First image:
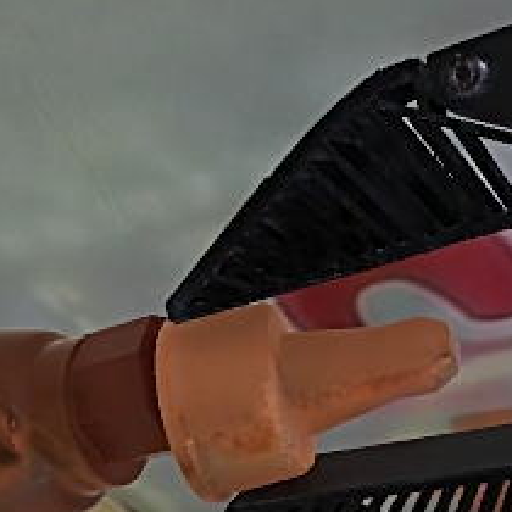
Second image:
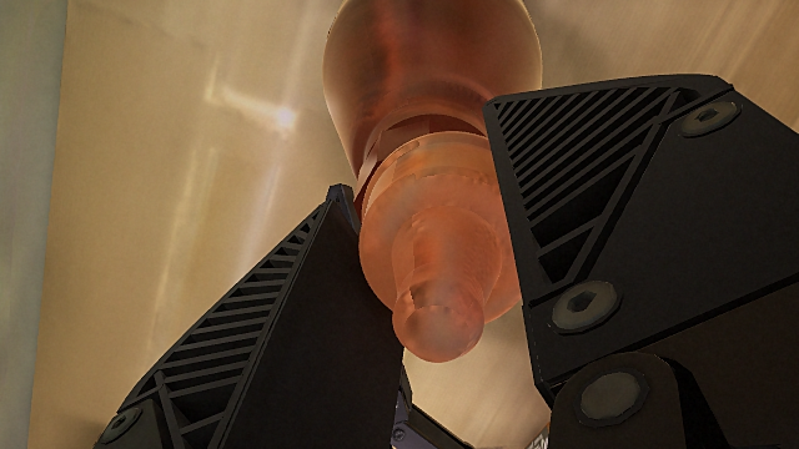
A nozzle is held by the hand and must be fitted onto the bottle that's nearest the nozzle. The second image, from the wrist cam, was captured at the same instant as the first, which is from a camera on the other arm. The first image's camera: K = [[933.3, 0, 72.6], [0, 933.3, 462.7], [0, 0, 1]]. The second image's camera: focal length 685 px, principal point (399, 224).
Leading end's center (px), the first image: (192, 410)
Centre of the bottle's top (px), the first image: (176, 382)
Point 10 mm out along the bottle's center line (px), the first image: (228, 369)
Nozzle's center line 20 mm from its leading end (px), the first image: (308, 383)
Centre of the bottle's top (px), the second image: (420, 210)
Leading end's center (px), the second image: (452, 217)
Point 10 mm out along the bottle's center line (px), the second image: (419, 238)
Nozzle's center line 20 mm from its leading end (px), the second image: (447, 263)
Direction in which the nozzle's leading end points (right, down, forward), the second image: [0.11, -0.37, 0.92]
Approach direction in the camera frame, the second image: [0.04, -0.50, 0.87]
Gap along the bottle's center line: 3 mm
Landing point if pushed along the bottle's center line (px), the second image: (451, 209)
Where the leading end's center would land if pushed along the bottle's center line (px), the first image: (177, 414)
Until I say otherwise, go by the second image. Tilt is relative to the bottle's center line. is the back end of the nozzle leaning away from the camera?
no
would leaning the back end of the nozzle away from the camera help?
yes
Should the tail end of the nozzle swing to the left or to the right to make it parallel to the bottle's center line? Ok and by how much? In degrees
Right, 4°
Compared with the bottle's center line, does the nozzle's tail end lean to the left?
Yes
